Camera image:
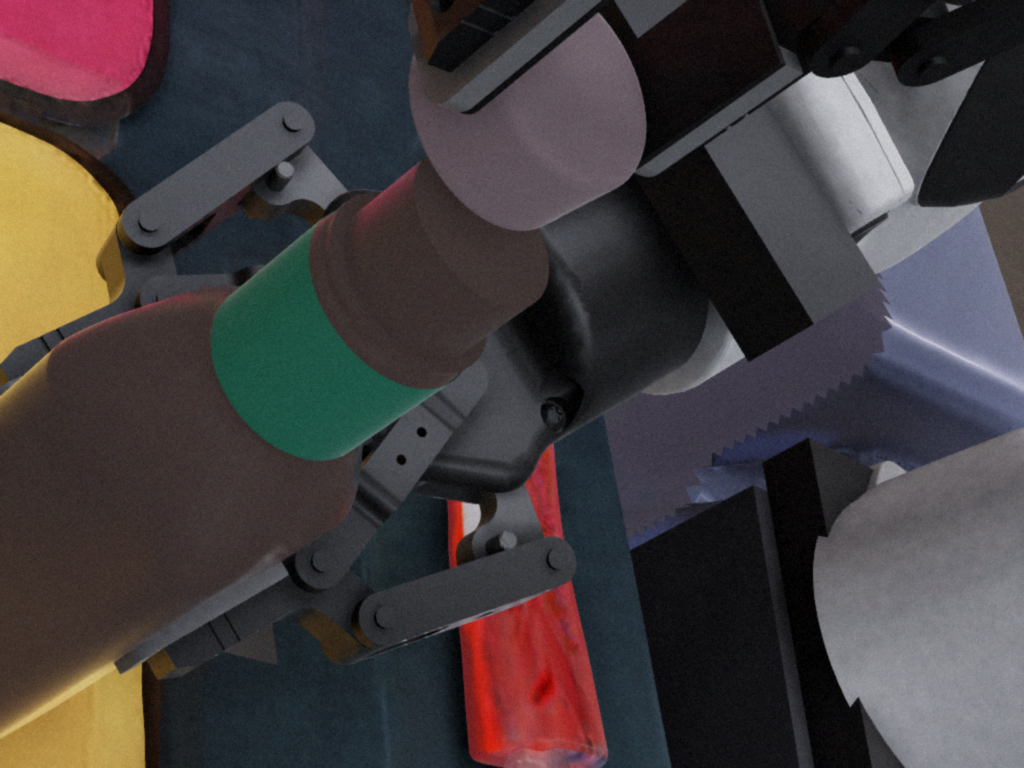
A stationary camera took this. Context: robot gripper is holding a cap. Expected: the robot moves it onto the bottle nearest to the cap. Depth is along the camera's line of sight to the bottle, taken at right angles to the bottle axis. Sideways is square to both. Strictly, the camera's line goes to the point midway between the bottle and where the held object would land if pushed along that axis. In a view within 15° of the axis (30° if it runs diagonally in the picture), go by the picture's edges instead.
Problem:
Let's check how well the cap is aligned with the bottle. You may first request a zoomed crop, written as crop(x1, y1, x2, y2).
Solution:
crop(210, 0, 660, 450)
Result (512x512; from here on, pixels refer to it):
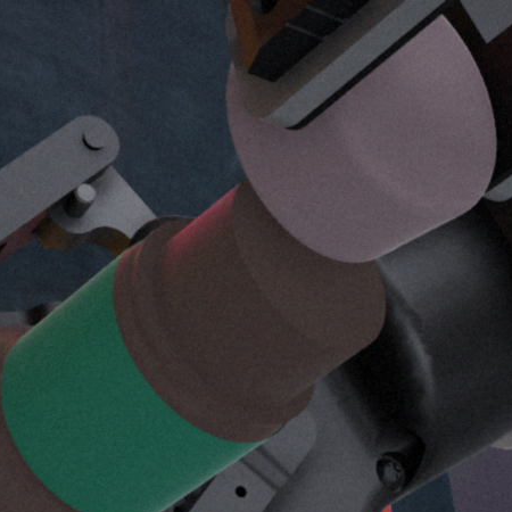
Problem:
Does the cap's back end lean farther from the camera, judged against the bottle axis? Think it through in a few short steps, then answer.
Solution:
If it were straight, the cap would be seen about 58° from end-on
It's seen about 52° from end-on
Its back end leans 58 - 52 = 6° closer to the camera, so its leading end points farther from the camera
Answer: No
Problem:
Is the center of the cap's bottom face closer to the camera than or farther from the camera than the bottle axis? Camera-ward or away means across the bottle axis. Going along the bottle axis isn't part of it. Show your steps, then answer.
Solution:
Leading end at (320, 143), bottle at (312, 258)
Gap along the axis ≈ 6.9 mm
Pushed straight on, it lands at (291, 167)
Its miss has a component of 38.9 px farther from the camera
Scale that way ≈ 3.55 px/mm
Offset = 38.9 / 3.55 = 11.0 mm
Answer: Farther
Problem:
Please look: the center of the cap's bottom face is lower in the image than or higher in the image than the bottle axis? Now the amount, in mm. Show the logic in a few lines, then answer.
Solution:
Leading end at (320, 143), bottle at (312, 258)
Gap along the axis ≈ 6.9 mm
Pushed straight on, it lands at (291, 167)
Its miss has a component of 84.6 px up in the image
Scale that way ≈ 6.49 px/mm
Offset = 84.6 / 6.49 = 13.0 mm
Answer: 13.0 mm higher
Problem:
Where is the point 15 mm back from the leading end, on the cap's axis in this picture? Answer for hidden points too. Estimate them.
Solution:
(389, 105)
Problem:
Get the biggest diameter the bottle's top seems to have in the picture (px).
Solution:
207
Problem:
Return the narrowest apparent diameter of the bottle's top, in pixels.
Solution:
114
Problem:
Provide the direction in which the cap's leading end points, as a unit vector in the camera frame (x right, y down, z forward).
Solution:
[-0.70, 0.28, 0.66]
